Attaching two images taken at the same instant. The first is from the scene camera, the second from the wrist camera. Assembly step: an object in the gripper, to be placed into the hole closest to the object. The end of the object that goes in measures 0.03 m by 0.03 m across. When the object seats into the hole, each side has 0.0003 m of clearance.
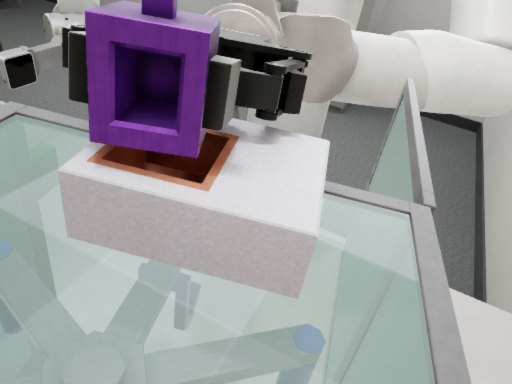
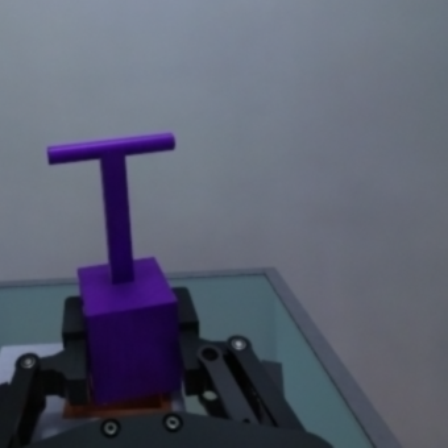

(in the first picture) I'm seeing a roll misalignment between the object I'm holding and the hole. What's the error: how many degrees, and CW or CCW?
10° CCW
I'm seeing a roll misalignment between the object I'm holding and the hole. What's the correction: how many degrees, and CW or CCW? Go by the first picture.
10° CW
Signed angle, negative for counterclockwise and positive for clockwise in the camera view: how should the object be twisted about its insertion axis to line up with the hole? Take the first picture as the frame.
10°
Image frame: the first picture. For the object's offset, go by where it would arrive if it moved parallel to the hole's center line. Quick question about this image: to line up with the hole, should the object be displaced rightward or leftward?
It should be displaced rightward.
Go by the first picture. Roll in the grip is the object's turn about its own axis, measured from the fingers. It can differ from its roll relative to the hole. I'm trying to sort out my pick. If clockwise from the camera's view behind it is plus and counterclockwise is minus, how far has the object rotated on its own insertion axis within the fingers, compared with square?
-7°
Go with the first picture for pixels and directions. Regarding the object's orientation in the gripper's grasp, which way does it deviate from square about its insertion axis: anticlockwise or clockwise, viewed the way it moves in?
Anticlockwise
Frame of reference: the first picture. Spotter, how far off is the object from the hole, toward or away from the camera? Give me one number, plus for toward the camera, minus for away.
-1 mm
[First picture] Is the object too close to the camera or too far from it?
Too far
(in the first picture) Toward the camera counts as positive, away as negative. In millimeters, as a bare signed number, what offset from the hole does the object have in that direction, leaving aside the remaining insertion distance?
-1
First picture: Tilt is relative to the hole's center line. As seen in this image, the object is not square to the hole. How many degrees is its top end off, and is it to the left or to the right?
2 degrees, to the right
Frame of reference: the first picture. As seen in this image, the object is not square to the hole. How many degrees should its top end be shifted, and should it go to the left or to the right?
2 degrees, to the left
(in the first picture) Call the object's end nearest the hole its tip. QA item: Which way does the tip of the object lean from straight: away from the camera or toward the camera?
The tip leans 5° toward the camera.
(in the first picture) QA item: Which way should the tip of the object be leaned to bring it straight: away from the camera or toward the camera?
The tip should be leaned 5° away from the camera.
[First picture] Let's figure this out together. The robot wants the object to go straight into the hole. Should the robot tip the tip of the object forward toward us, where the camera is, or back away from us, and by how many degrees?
Back away from us, 5 degrees.
